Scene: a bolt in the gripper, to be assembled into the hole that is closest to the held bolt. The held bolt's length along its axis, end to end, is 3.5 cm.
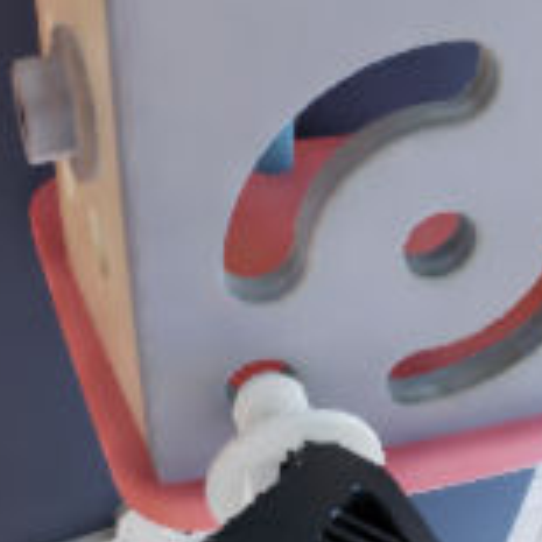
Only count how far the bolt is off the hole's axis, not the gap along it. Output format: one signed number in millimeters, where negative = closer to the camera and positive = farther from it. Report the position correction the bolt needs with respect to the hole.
-1.8
